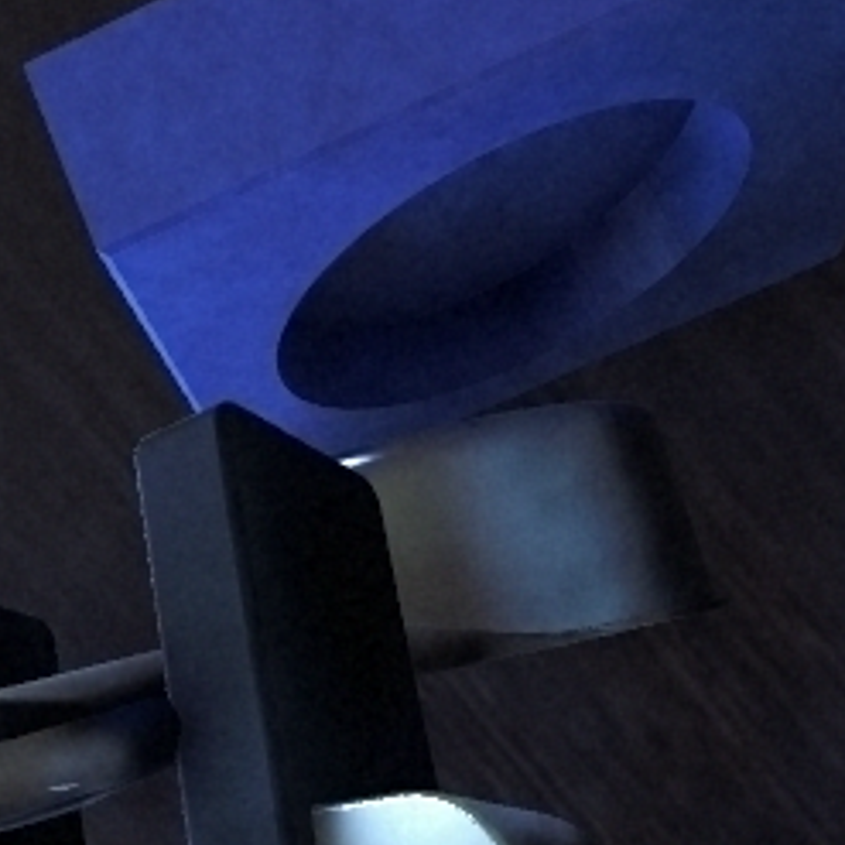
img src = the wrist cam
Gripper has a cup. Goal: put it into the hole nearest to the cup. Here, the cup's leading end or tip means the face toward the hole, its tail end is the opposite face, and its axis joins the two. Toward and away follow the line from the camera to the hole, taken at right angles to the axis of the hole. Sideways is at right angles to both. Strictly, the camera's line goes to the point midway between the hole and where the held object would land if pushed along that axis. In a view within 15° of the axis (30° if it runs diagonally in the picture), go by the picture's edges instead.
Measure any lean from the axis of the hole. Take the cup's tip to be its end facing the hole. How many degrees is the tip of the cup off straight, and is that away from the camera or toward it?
10.0°, toward the camera
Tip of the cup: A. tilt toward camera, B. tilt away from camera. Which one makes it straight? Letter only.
B
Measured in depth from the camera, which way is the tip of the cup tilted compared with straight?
Toward the camera
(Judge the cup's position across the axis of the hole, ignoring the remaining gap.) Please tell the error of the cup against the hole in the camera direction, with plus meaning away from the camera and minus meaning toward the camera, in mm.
+12 mm
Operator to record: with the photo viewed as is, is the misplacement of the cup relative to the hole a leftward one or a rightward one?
Leftward
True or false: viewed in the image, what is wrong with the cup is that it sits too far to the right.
False
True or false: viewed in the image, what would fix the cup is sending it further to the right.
True
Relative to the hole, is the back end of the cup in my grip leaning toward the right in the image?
No
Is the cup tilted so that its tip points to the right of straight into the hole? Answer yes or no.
yes
